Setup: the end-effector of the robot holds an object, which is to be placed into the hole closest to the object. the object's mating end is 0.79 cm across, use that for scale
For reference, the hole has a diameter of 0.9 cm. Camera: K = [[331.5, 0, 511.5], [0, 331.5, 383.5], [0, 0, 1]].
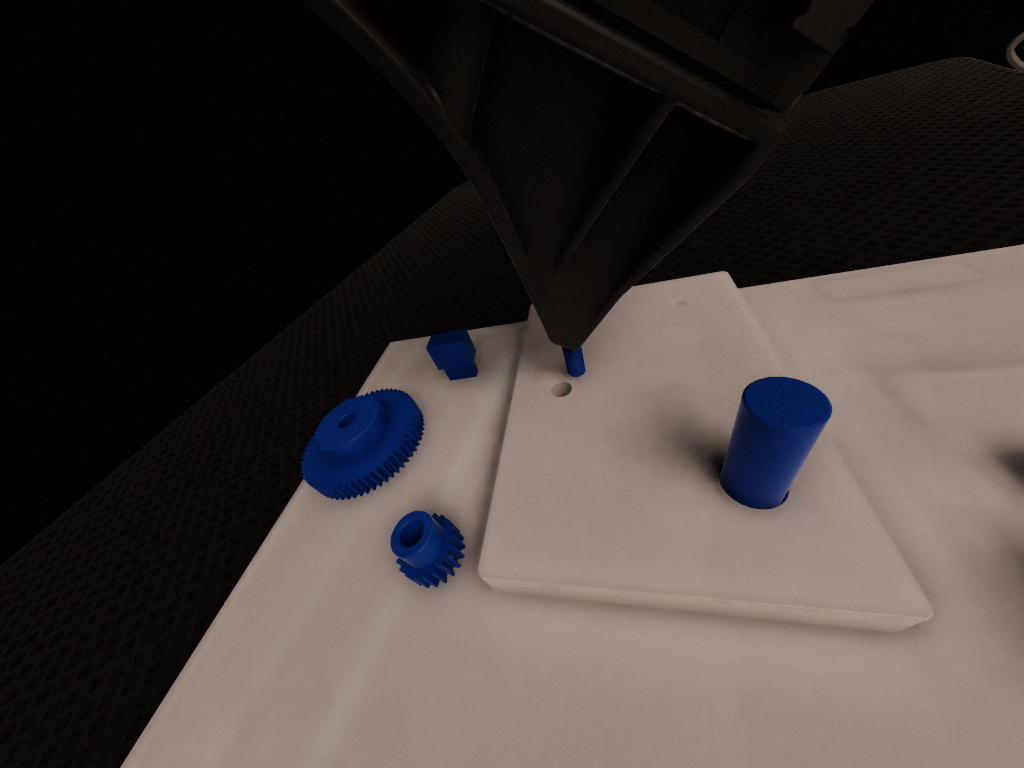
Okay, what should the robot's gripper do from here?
Shift the object 8 mm left and 7 mm closer to the camera. Then guide it straight in.

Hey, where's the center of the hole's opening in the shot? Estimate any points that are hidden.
(561, 389)

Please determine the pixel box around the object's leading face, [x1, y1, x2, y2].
[567, 365, 585, 377]

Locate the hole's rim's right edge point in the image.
(571, 386)

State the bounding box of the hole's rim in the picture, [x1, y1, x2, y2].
[551, 381, 571, 396]

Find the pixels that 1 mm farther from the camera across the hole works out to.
1.6

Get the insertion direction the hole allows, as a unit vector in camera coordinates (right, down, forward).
[0.28, 0.69, 0.67]

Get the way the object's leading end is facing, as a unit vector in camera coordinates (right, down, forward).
[0.27, 0.69, 0.67]

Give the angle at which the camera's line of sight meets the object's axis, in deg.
47°

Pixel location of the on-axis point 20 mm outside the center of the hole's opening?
(552, 354)

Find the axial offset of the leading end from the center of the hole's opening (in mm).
2 mm

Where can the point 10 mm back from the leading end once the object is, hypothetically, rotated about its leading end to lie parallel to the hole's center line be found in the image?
(573, 354)

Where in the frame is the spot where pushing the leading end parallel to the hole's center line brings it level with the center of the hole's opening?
(577, 374)

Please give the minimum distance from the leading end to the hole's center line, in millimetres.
11 mm
